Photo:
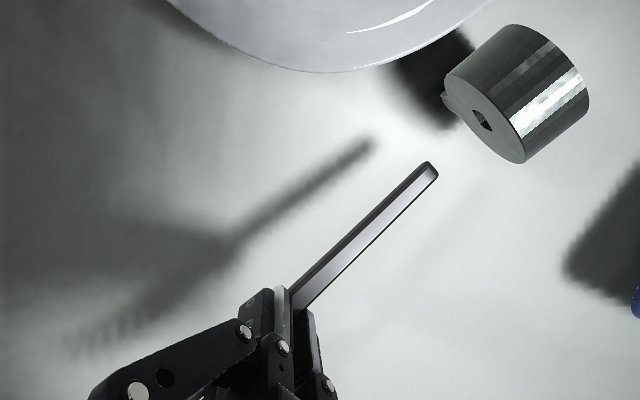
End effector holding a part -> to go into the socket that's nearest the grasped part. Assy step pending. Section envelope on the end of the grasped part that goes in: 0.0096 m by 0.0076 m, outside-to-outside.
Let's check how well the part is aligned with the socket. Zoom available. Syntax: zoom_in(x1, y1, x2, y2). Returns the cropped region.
zoom_in(350, 60, 520, 230)
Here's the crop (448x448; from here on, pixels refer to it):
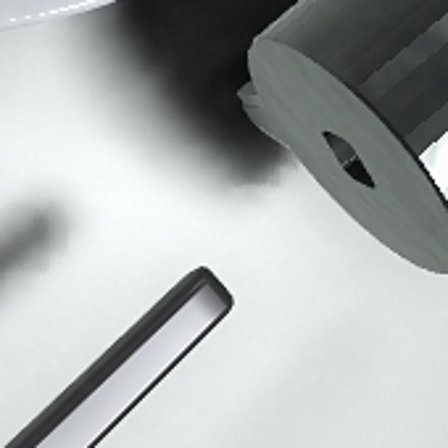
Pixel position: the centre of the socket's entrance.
(348, 159)
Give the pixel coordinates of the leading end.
(219, 281)
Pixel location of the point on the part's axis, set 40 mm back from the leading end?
(52, 442)
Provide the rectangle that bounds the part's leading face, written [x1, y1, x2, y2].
[200, 262, 239, 300]
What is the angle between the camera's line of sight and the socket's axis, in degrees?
75°
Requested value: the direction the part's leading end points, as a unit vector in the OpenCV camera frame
[0.72, -0.69, 0.03]
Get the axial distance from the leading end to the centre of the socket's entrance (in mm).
28.8 mm
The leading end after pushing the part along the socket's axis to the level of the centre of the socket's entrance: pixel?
(354, 171)
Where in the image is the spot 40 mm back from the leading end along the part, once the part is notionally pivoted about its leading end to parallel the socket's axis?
(40, 427)
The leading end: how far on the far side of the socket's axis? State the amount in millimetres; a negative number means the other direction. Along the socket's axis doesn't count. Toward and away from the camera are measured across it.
2.3
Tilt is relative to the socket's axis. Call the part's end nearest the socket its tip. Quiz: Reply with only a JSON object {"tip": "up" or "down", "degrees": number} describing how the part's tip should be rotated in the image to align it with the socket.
{"tip": "down", "degrees": 5}
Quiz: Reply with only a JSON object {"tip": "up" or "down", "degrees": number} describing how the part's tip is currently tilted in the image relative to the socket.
{"tip": "up", "degrees": 5}
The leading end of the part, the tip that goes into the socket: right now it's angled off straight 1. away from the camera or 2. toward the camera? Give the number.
1
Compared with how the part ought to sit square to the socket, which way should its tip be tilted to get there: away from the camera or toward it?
Toward it
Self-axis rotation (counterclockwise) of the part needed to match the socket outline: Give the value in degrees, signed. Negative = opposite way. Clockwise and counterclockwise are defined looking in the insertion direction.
-14
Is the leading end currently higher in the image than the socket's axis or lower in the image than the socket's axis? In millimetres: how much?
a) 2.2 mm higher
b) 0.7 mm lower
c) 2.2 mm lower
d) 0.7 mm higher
c
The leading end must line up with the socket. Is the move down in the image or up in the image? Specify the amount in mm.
up, 2.2 mm
